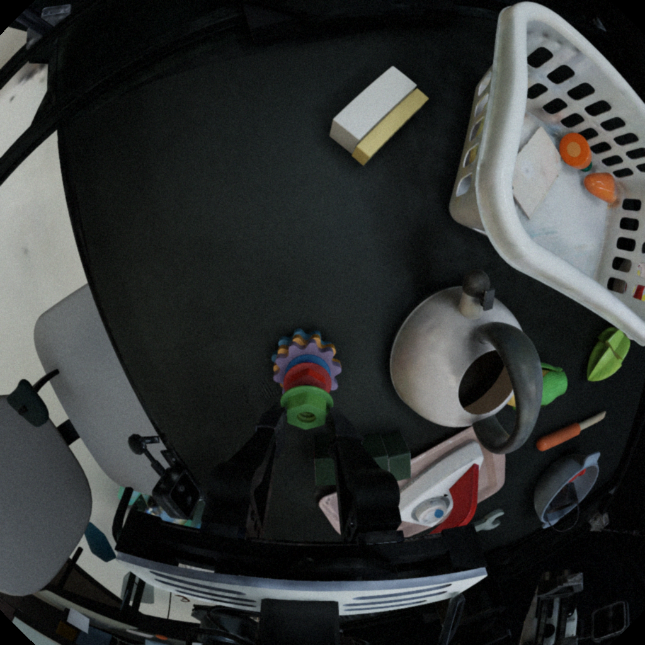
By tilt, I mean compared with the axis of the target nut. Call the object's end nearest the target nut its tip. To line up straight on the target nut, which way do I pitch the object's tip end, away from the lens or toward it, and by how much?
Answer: Away from the lens, 19.9°
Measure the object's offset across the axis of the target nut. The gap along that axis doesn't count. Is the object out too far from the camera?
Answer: Yes
